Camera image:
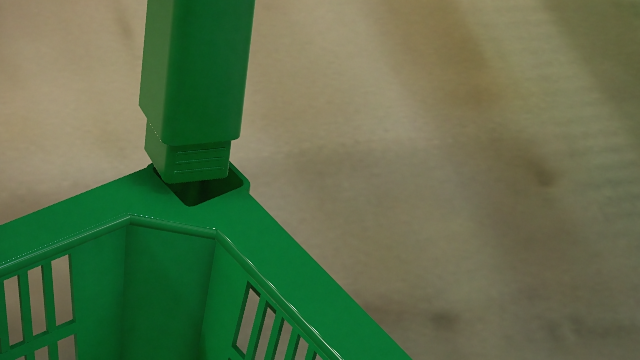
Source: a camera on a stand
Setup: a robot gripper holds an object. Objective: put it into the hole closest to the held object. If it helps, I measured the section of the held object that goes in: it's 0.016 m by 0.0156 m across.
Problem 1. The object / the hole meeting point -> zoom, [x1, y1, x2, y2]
[40, 0, 340, 300]
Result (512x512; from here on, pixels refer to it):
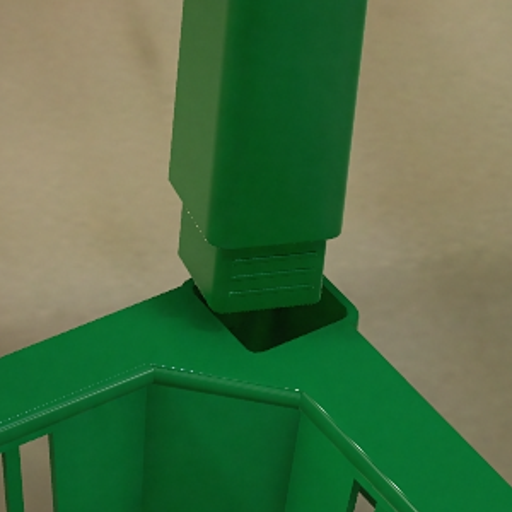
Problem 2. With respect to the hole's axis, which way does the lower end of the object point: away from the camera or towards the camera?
towards
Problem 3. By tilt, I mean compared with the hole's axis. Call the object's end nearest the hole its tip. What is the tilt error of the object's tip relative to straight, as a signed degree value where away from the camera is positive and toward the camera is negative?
-10.1°
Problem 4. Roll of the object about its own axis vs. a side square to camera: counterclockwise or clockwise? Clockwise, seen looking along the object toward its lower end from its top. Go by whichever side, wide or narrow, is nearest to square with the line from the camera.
counterclockwise
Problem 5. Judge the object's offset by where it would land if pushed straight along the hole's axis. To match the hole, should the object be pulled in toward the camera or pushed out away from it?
Pulled in
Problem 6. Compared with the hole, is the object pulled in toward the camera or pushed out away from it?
Pushed out
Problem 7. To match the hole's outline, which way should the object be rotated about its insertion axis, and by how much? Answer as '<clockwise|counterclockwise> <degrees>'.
counterclockwise 15.2
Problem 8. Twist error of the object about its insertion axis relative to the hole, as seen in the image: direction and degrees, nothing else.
clockwise 15.2°
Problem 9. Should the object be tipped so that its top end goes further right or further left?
left
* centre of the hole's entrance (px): x=270, y=300
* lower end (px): x=250, y=279
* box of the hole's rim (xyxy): [187, 247, 352, 355]
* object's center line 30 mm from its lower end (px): x=269, y=85
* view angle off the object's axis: 59.0°
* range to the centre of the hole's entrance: 50.6 cm
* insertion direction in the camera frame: [-0.09, 0.75, 0.66]
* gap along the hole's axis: 2.5 mm
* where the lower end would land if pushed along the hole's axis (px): x=249, y=293
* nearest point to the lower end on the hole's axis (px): x=271, y=286
